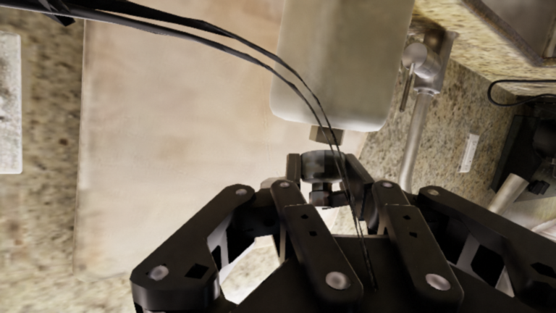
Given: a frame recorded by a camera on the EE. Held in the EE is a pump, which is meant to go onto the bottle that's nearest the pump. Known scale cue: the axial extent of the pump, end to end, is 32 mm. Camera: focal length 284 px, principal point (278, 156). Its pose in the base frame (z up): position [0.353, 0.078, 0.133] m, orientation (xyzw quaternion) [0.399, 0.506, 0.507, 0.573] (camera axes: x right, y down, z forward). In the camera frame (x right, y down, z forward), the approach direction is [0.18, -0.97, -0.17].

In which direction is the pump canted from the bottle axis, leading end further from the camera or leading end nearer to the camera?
further
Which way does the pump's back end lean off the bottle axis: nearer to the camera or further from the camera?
nearer
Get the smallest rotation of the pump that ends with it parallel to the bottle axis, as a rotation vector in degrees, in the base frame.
[6, 24, 0]
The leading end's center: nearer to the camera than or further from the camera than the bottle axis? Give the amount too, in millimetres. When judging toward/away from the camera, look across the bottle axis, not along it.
Unclear from this view: probably between 11 mm nearer and 16 mm further. I'd look again from closer, or from another side.
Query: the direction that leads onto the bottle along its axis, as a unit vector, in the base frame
[0.00, 0.00, -1.00]
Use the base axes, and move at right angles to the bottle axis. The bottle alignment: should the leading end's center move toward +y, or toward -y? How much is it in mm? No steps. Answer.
+y, 1 mm
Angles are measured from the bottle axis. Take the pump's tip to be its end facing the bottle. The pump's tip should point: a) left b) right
b
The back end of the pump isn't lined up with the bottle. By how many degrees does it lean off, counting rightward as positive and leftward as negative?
+11°
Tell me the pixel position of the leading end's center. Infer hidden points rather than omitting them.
(322, 154)
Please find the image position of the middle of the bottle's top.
(325, 142)
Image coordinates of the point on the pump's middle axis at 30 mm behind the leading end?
(321, 207)
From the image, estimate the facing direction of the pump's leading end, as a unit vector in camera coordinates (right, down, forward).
[0.05, -0.97, 0.23]
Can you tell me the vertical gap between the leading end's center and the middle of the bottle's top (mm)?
7 mm
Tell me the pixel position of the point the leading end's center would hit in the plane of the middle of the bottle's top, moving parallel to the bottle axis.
(324, 142)
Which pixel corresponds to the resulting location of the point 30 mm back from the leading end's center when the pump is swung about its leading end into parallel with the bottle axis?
(312, 203)
